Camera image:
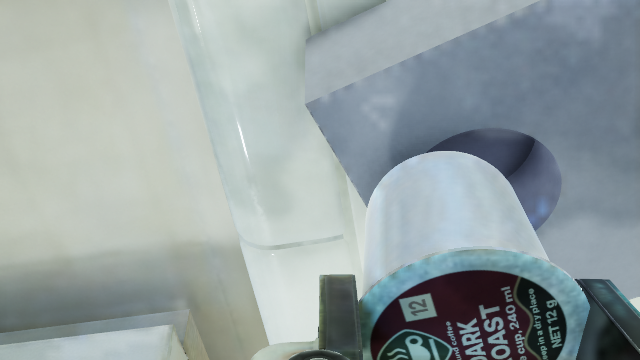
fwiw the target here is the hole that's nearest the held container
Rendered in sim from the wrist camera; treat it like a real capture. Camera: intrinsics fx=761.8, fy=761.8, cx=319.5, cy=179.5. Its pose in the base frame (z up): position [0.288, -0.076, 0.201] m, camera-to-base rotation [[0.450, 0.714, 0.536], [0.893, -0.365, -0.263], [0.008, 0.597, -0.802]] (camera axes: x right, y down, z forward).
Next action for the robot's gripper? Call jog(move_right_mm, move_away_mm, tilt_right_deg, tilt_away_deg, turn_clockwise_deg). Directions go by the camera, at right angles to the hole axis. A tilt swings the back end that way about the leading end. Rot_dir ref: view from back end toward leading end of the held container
jog(11.6, 9.5, 0, 1, 0)
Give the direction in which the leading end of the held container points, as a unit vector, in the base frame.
[0.01, 0.00, -1.00]
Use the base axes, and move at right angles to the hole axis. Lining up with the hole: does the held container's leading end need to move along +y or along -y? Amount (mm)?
+y, 10 mm
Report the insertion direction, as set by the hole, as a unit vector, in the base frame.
[0.00, 0.00, -1.00]
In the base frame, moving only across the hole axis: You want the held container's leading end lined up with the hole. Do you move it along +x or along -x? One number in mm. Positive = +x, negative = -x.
+11
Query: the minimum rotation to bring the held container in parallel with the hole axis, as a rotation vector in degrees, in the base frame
[0, 1, 0]
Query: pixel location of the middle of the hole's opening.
(481, 194)
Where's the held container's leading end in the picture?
(438, 205)
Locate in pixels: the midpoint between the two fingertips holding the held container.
(458, 313)
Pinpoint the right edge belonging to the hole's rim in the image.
(561, 175)
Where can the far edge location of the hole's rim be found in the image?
(494, 250)
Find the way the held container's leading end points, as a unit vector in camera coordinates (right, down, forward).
[0.00, -0.59, 0.81]
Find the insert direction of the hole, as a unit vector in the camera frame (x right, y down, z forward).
[-0.01, -0.60, 0.80]
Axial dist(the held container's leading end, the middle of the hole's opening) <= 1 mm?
no
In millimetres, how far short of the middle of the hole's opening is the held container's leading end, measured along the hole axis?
12 mm
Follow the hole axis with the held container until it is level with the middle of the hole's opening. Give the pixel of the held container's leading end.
(432, 177)
